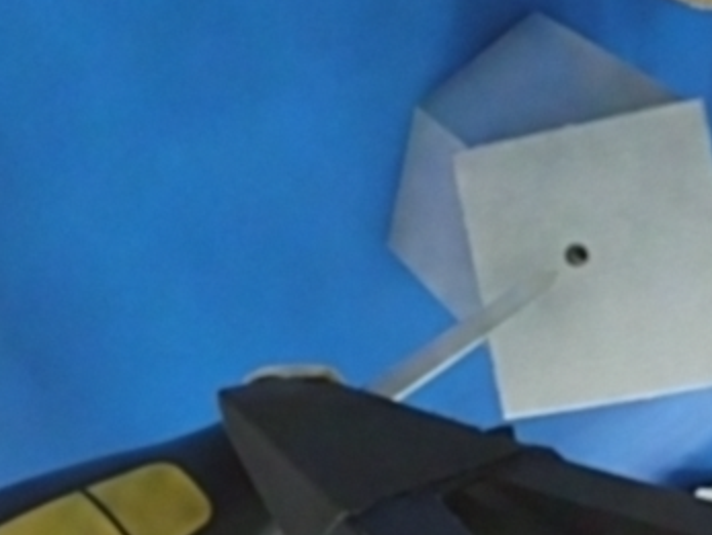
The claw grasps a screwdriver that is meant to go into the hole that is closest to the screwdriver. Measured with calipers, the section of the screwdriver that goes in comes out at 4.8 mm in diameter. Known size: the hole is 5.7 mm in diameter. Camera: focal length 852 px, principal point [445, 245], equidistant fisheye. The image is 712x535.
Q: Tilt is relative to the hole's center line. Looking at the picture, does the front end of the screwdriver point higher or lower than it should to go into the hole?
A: higher

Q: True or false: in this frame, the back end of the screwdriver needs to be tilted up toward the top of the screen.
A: True

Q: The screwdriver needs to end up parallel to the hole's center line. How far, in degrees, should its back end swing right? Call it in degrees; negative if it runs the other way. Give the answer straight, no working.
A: 14

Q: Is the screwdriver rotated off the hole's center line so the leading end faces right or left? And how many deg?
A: 14° right

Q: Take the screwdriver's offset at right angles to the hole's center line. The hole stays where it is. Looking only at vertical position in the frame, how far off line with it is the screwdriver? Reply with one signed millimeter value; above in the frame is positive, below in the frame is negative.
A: -2.1 mm

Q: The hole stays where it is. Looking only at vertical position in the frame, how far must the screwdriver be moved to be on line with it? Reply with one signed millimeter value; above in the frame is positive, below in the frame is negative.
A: +2.1 mm
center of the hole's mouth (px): [576, 255]
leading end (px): [556, 272]
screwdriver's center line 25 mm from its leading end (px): [503, 309]
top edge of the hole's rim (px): [576, 242]
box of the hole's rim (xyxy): [564, 242, 588, 267]
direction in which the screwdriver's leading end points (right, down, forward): [0.50, -0.25, 0.83]
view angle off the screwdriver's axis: 28°
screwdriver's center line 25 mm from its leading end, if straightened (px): [535, 286]
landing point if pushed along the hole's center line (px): [568, 264]
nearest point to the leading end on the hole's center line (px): [564, 262]
